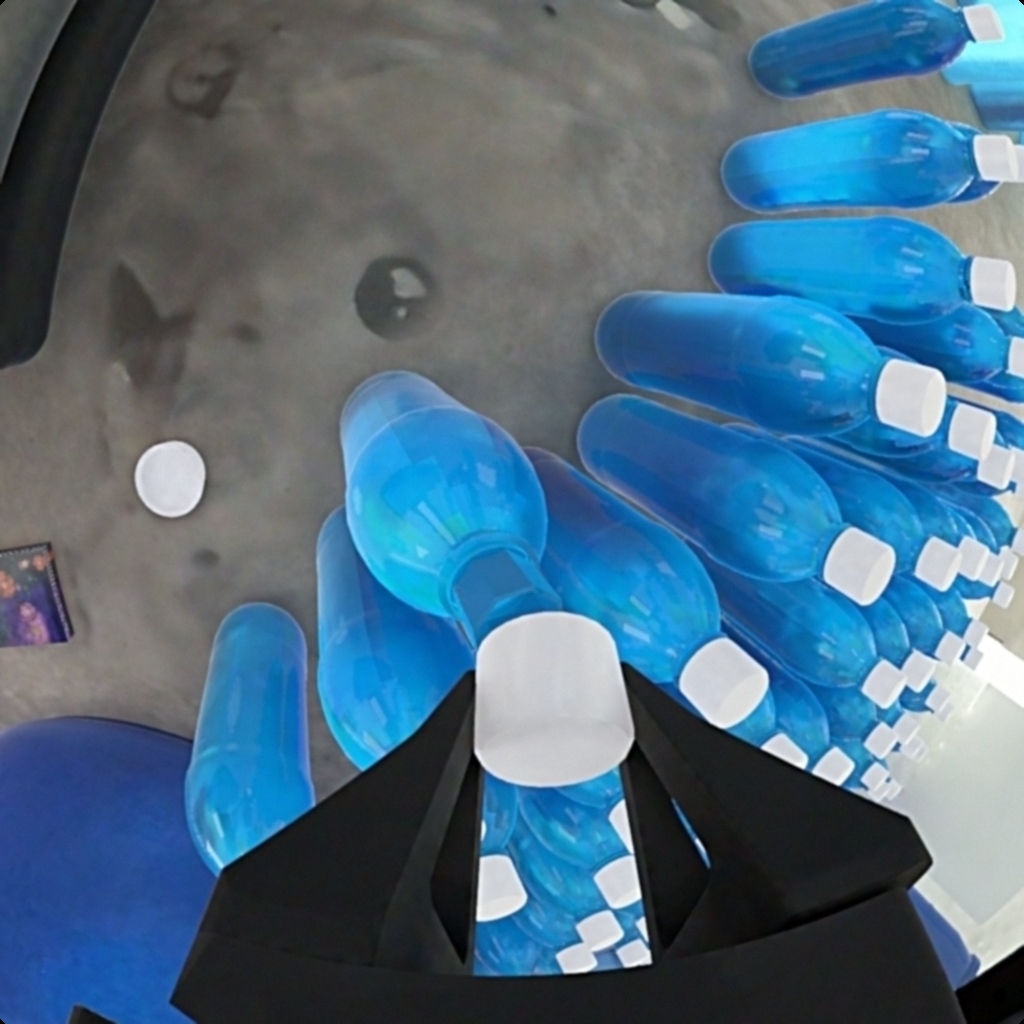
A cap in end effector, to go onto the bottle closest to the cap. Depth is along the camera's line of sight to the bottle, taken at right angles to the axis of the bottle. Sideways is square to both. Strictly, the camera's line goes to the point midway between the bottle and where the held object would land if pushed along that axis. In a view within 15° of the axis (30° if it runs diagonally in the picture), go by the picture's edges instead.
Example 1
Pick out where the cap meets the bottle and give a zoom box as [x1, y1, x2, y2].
[380, 510, 740, 870]
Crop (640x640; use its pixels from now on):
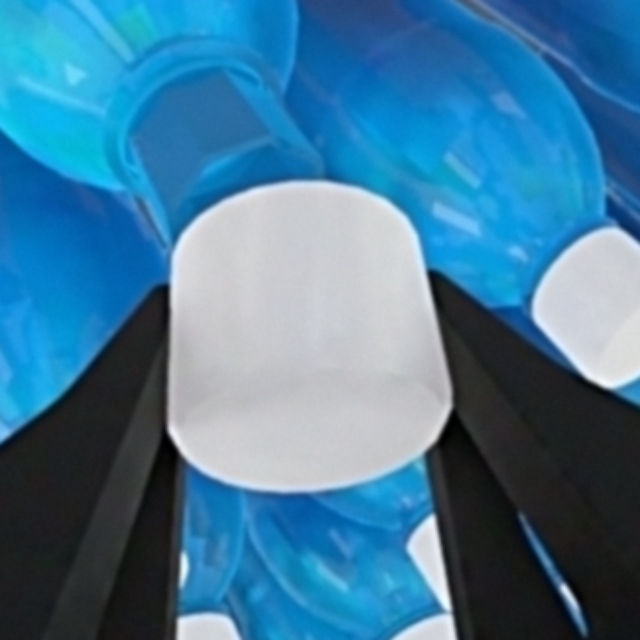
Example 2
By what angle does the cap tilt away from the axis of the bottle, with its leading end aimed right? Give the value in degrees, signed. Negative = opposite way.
21
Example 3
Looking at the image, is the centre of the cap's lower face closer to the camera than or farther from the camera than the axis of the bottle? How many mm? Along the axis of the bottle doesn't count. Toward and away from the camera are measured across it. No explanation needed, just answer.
3.6 mm closer
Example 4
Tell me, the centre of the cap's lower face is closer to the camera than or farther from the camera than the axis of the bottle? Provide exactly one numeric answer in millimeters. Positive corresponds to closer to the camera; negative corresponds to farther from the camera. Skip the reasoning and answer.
3.6
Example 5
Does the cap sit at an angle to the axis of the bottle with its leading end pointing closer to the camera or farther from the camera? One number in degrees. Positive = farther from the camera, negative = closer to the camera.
-1
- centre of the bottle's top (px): [249, 211]
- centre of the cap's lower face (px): [296, 268]
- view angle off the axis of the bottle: 42 degrees
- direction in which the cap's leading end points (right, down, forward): [-0.03, -0.55, 0.83]
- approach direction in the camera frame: [-0.34, -0.37, 0.86]
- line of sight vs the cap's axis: 51 degrees
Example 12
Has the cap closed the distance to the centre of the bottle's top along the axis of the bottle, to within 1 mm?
no
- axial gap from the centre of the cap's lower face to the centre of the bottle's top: 17.7 mm
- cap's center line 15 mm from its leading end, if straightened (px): [349, 347]
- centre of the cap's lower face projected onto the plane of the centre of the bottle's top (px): [245, 191]
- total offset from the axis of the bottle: 3.8 mm
